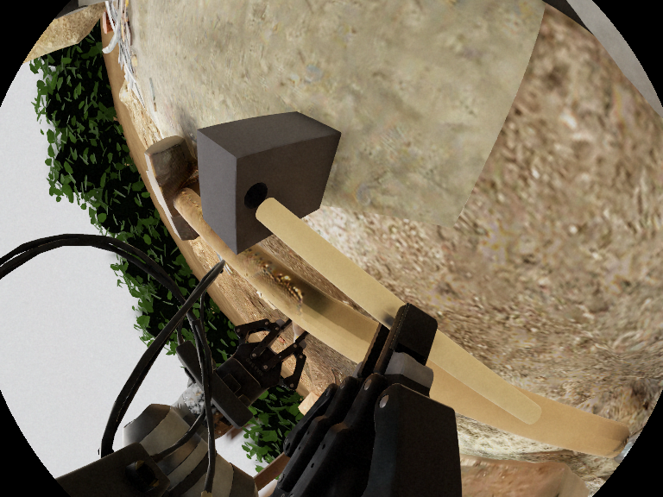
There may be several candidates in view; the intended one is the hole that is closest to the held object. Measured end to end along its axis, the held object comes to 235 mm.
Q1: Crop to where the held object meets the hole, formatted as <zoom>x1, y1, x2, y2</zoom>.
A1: <zoom>230, 140, 370, 280</zoom>
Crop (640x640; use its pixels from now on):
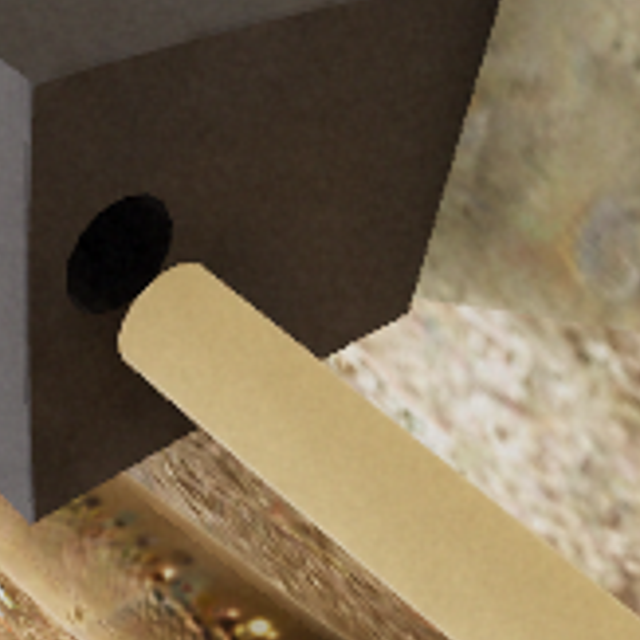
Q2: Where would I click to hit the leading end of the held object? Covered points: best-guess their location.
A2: [153, 305]
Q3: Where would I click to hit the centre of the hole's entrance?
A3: [120, 255]
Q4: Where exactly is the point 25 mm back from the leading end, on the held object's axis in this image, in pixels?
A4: [316, 435]
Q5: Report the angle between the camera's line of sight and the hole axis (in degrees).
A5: 52
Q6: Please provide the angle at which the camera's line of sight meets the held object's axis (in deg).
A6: 68
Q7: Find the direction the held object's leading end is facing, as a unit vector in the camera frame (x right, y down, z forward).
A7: [-0.78, -0.62, 0.07]
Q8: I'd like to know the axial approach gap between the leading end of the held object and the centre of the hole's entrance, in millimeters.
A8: 3.1
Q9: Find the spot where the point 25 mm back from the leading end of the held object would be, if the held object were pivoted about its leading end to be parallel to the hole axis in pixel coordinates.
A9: [301, 427]
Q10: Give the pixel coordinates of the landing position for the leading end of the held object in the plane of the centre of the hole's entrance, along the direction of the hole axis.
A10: [136, 291]
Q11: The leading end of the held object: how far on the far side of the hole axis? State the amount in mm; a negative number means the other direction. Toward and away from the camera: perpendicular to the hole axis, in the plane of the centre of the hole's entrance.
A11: 6.8
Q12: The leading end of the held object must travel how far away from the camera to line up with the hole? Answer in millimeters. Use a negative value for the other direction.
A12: -6.8
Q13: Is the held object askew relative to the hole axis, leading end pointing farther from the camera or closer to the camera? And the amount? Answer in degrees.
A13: 13° closer
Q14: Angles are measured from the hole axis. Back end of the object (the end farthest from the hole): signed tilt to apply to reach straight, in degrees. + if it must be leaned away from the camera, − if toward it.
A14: -13°
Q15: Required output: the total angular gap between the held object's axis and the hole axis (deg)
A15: 13
